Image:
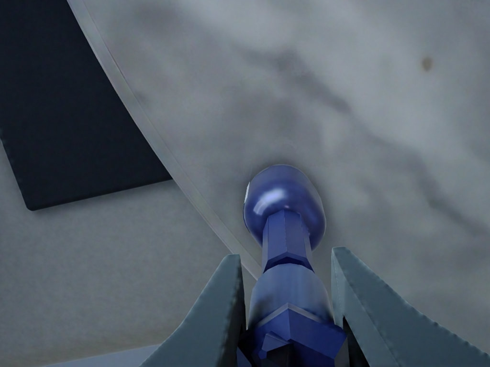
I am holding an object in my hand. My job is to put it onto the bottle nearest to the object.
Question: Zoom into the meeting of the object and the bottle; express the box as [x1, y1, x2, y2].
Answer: [210, 187, 390, 367]
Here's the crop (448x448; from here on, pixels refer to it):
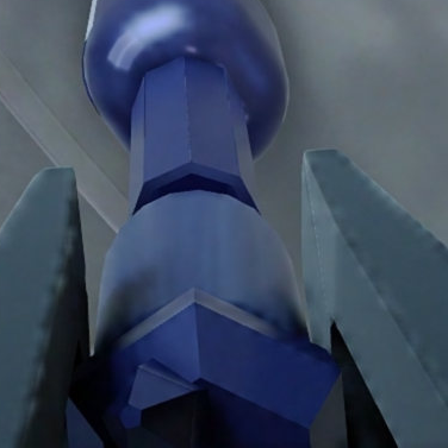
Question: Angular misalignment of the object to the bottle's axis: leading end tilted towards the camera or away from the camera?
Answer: Away
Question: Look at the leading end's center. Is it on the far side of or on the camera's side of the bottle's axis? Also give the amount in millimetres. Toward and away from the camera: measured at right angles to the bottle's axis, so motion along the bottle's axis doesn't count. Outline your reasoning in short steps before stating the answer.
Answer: Leading end at (197, 283), bottle at (195, 223)
Gap along the axis ≈ 15.4 mm
Pushed straight on, it lands at (194, 219)
Its miss has a component of 4.0 px towards the camera
Scale that way ≈ 7.6 px/mm
Offset = 4.0 / 7.6 = 0.5 mm
=> Camera's side, 0.5 mm
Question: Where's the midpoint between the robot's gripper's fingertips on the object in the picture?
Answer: (190, 212)
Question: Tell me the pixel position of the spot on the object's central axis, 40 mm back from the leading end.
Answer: (205, 414)
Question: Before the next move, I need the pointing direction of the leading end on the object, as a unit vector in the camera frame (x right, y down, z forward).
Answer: [0.07, -0.04, 1.00]
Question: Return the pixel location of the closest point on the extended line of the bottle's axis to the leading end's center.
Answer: (197, 287)
